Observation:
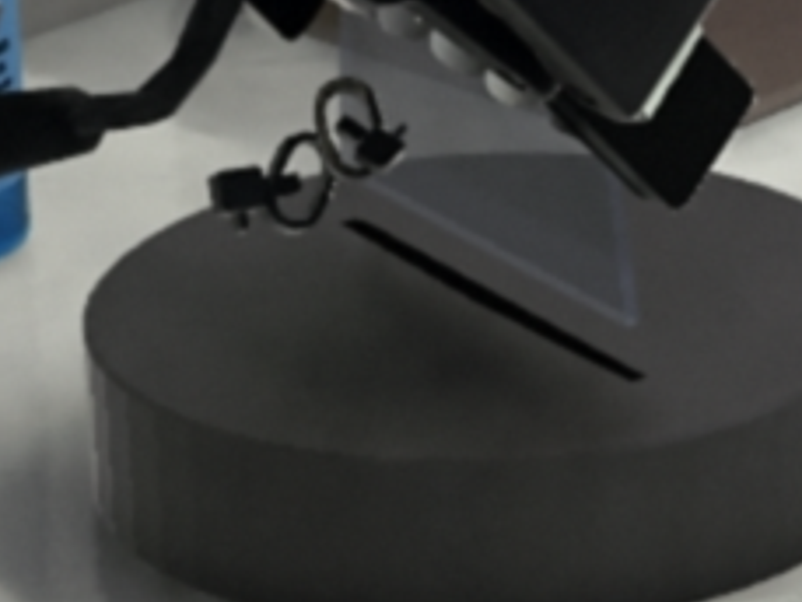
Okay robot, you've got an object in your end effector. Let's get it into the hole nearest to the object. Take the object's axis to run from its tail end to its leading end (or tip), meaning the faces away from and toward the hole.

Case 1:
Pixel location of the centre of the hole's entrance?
(487, 298)
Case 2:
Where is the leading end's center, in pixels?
(484, 246)
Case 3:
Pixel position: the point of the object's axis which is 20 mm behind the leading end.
(472, 121)
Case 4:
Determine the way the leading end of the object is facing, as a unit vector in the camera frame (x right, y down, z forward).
[0.10, 0.92, 0.39]
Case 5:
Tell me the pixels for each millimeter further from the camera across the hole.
2.6
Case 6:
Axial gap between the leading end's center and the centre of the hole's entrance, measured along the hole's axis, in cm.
0.79 cm
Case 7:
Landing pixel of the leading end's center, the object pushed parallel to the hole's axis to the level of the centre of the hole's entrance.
(487, 297)
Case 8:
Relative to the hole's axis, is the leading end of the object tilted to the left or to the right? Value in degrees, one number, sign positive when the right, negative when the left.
+3
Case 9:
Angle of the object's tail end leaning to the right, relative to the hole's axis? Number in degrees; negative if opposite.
-3
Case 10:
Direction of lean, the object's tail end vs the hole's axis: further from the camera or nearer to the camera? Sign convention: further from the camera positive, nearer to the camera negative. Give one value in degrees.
-3
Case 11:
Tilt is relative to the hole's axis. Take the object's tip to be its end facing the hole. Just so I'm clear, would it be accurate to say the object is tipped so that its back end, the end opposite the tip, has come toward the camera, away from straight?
Yes
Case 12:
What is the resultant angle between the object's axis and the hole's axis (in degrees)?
4
